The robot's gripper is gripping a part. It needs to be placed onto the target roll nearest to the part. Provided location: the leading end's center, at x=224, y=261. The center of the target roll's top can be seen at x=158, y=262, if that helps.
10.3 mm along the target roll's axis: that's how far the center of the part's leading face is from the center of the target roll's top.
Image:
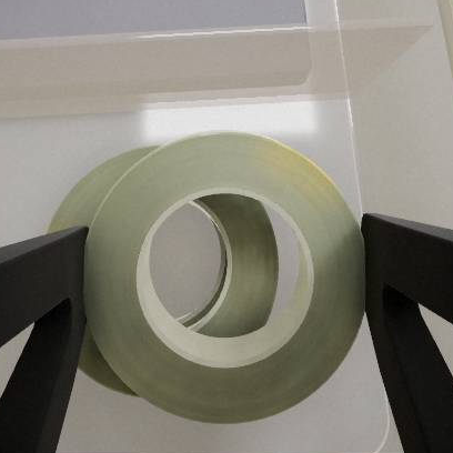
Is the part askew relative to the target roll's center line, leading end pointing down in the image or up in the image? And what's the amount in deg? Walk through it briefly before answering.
Leading end at x=224, y=261
10 mm back along its center line: x=225, y=276
If it were straight, that would be at x=223, y=259
The difference has a component of 16.5 px down in the image
At about 5.86 px/mm, that's 16.5 / 5.86 = 2.8 mm
Its tail end leans asin(2.8 / 10) = 16° that way, so its leading end points up in the image
Answer: Up, 16 degrees
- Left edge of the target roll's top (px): x=38, y=262
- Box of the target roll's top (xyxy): [37, 146, 279, 398]
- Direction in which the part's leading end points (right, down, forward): [-0.01, 0.05, 1.00]
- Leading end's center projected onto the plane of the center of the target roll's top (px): x=225, y=262
